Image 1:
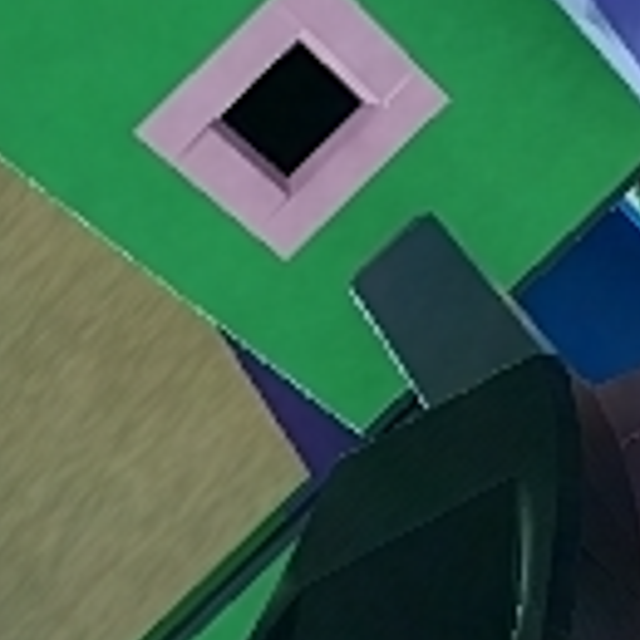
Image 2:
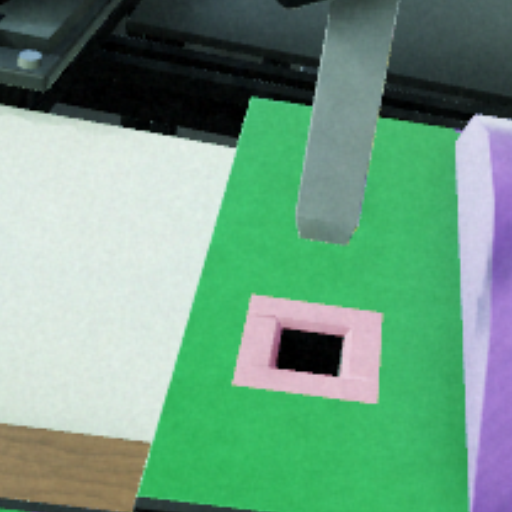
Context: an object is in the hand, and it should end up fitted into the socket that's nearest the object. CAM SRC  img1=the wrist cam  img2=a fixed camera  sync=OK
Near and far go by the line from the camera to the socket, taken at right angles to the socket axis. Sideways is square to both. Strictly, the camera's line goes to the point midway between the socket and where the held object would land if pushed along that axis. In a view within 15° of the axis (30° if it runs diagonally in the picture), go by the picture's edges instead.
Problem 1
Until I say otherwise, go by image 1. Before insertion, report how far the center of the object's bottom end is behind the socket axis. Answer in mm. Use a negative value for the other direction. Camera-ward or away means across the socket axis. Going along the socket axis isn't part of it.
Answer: 3
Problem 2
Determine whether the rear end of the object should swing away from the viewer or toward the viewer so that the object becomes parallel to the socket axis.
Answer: Away
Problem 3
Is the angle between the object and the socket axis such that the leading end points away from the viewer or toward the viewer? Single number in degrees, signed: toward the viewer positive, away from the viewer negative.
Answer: -14.2
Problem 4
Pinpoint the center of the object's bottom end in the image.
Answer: [412, 268]
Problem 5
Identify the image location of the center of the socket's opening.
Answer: [297, 115]
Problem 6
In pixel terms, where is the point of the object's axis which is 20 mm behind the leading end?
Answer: [478, 357]
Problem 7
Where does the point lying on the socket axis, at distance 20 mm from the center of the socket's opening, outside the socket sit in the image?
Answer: [377, 213]
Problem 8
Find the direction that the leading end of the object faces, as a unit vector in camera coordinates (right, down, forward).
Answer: [-0.30, -0.38, 0.88]
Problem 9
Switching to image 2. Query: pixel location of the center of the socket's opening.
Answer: [311, 346]
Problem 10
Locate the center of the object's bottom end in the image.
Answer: [324, 234]
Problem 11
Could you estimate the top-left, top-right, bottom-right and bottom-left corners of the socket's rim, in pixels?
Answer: [279, 319], [349, 328], [345, 375], [271, 365]
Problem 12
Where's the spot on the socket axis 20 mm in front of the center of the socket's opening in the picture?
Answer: [327, 253]
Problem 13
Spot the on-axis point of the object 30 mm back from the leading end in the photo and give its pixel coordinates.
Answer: [355, 54]
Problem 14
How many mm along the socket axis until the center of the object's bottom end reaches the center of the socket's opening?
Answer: 26 mm
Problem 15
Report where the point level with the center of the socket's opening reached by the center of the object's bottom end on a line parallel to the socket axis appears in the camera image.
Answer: [304, 356]
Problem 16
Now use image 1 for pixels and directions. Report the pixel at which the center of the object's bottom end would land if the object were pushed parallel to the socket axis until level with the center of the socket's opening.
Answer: [307, 138]
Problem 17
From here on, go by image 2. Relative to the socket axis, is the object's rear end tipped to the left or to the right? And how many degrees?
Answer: Right, 0.3 deg
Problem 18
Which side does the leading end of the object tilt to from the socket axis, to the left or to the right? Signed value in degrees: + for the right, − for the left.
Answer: -0.3
